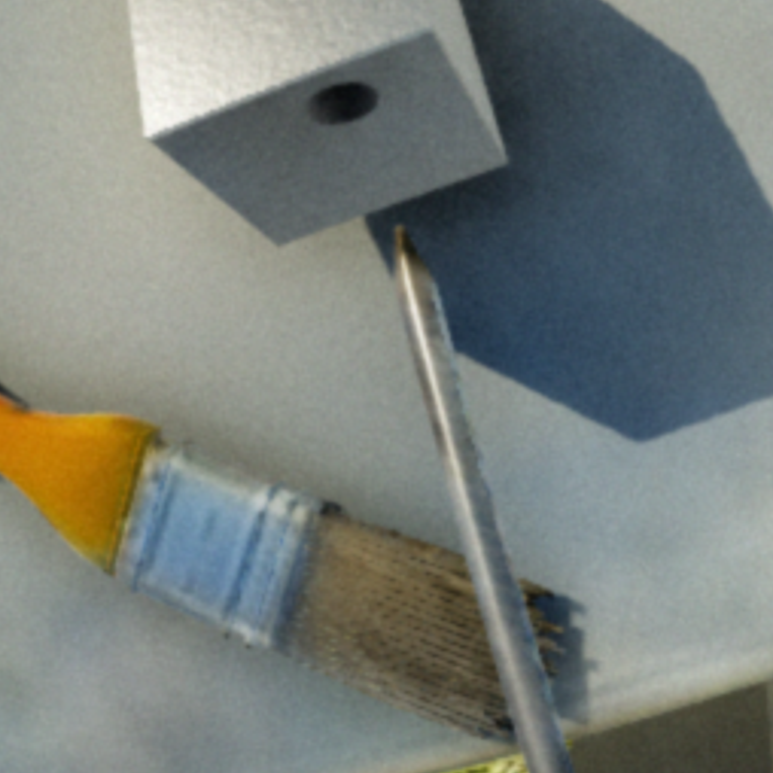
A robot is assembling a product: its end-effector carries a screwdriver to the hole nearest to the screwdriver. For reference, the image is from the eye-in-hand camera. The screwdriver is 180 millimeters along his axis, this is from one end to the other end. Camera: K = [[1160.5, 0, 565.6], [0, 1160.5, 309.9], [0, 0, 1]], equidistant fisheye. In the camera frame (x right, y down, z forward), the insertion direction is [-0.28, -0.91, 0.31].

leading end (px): [399, 227]
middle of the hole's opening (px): [342, 104]
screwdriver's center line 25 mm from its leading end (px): [451, 430]
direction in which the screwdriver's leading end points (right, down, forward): [-0.27, -0.92, 0.30]
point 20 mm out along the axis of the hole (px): [378, 252]
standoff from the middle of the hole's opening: 16.3 mm
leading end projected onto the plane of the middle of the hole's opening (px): [369, 109]
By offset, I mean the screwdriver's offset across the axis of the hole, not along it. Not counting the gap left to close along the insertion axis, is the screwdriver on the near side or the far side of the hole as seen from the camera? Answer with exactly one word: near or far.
far
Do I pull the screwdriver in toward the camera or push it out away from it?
Pull it in toward the camera, 2.9 mm.
